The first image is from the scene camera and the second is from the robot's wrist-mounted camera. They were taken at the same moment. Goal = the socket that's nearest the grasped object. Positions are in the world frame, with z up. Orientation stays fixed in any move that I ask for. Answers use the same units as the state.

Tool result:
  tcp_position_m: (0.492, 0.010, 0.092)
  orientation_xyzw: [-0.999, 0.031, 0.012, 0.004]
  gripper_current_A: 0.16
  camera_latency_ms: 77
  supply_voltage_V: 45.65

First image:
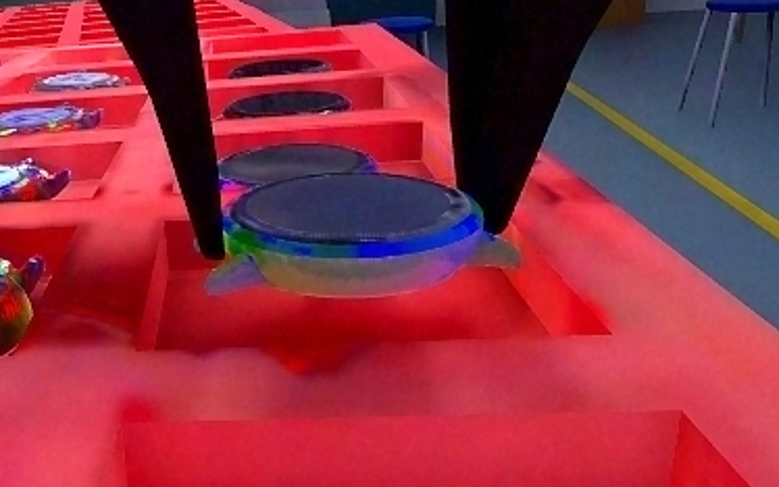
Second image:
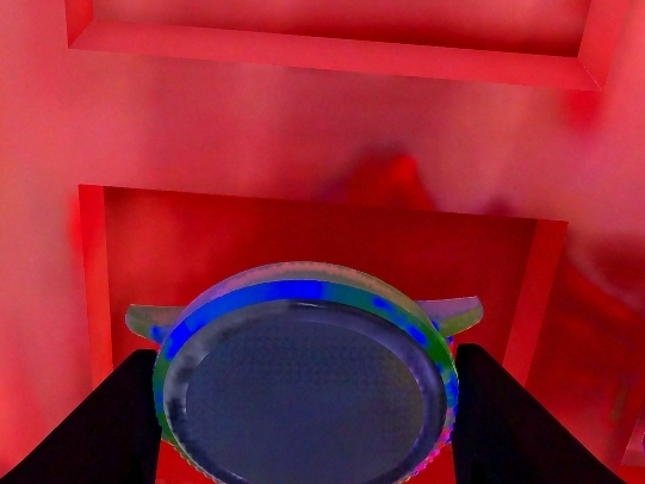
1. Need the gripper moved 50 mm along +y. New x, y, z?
(0.492, 0.060, 0.092)
